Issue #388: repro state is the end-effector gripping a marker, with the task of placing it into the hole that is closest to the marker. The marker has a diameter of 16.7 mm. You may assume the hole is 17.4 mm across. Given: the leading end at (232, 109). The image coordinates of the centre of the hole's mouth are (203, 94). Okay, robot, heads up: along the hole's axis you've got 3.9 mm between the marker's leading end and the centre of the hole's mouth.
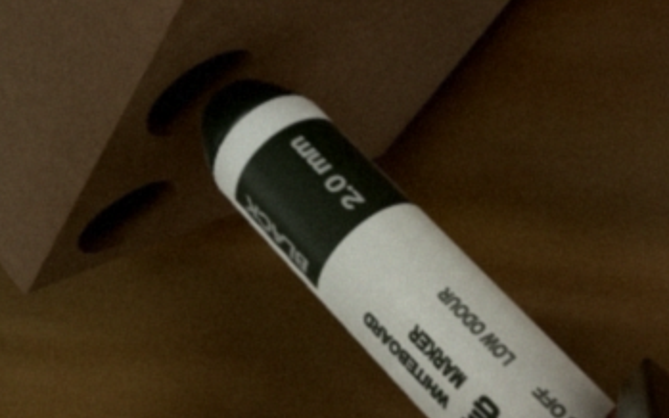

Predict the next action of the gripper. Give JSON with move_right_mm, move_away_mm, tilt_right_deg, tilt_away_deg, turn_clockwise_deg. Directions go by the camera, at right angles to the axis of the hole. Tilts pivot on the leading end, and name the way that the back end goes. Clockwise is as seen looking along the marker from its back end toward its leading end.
{"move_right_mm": -1.8, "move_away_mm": -0.2, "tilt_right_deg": -5, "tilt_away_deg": 16, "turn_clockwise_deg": 0}
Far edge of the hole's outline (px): (218, 113)
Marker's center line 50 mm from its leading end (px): (478, 367)
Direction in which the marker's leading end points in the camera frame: [-0.67, -0.67, 0.32]
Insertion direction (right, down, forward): [-0.61, -0.79, 0.07]
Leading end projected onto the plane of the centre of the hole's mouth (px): (214, 86)
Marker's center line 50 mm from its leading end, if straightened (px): (460, 407)
